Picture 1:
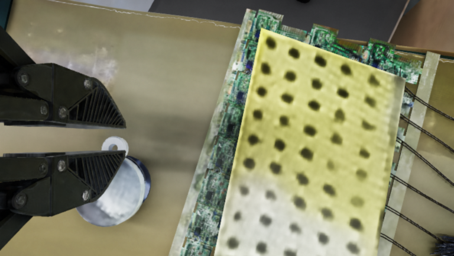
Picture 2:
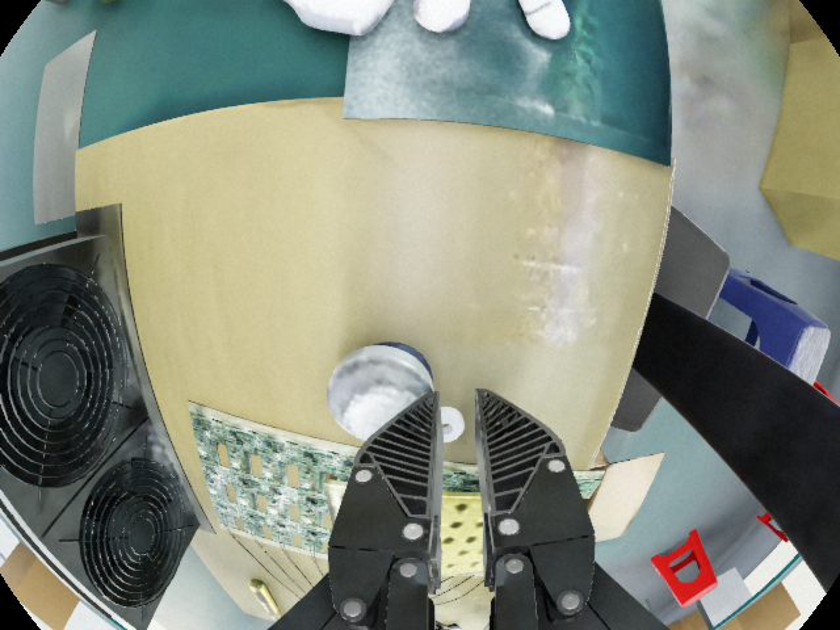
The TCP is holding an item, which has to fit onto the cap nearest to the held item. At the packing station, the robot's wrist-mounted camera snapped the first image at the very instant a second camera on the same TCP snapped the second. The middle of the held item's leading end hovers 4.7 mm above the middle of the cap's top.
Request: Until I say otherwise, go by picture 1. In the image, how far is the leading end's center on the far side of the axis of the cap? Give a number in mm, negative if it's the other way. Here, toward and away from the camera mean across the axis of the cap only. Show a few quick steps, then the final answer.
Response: Picture 1: leading end at (116, 149), cap at (105, 190)
Picture 2: leading end at (444, 422), cap at (379, 404)
Let g be the gap along the axis, d the offset away from picture 1's camera, and s the offset downward in picture 1
s ≈ -25.9 mm
In picture 1 it looks -9.8 mm out along the axis: 0.44 g + 0.89 d + 0.12 s = -9.8
In picture 2 it looks 2.8 mm out along the axis: 0.58 g - 0.76 d + 0.28 s = 2.8
Solving: g = 4.5 mm, d = -9.8 mm
Answer: -9.8

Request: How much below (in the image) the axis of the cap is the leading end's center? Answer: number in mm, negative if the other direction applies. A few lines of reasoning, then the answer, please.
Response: Leading end at (116, 149), cap at (105, 190)
Gap along the axis ≈ 4.7 mm
Pushed straight on, it lands at (119, 149)
Its miss has a component of 40.1 px toward the top of the picture
Scale that way ≈ 1.55 px/mm
Offset = 40.1 / 1.55 = 25.9 mm
Answer: -25.9

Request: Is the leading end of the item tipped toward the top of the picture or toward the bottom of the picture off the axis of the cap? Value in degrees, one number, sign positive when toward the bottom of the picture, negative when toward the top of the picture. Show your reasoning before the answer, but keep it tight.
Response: Leading end at (116, 149)
10 mm back along its center line: (109, 147)
If it were straight, that would be at (109, 148)
The difference has a component of 1.0 px toward the top of the picture
At about 1.64 px/mm, that's 1.0 / 1.64 = 0.6 mm
Its back end leans asin(0.6 / 10) = 3° that way, so its leading end points toward the bottom of the picture
Answer: 3

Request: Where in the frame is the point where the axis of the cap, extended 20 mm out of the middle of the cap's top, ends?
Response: (89, 193)

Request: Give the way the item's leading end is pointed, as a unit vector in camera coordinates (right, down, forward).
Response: [0.08, 0.17, 0.98]

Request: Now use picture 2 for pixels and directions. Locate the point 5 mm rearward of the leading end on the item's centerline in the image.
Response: (445, 429)

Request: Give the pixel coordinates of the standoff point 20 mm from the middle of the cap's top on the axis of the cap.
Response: (373, 434)

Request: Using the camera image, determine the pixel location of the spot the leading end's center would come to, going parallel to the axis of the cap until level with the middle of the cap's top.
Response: (443, 415)

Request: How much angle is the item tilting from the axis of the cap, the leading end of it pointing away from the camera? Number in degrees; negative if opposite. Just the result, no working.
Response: 1
